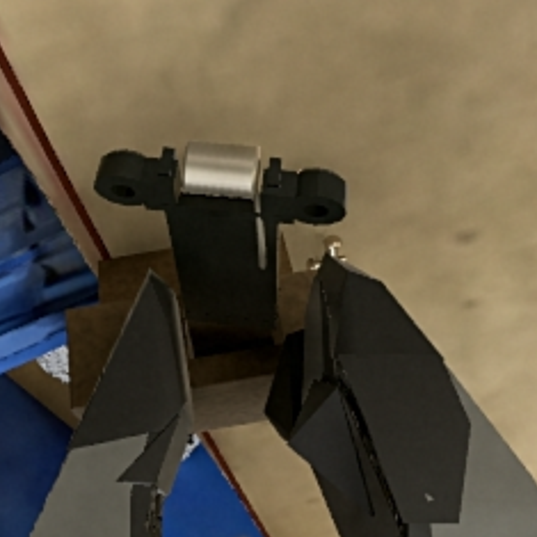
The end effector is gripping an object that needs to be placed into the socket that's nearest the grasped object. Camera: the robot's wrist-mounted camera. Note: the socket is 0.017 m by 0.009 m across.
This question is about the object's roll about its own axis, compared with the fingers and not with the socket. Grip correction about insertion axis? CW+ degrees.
-11°
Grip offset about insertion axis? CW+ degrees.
+11°
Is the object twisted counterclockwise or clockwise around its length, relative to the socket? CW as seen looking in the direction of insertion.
Clockwise
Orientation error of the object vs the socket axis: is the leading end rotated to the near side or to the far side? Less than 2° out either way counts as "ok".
Near side
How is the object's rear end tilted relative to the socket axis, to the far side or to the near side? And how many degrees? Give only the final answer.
5° to the far side
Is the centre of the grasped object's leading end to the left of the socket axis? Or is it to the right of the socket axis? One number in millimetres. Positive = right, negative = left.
0.3
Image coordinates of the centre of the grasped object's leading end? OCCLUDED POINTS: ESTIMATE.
(233, 308)
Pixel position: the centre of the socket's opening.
(233, 325)
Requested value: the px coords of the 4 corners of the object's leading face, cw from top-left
(193, 284), (279, 294), (275, 333), (187, 323)
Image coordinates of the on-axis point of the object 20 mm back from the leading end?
(229, 256)
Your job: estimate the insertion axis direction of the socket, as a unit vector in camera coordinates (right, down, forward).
[0.02, 0.53, 0.85]
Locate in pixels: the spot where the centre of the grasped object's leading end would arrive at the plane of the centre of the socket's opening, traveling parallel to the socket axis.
(235, 325)
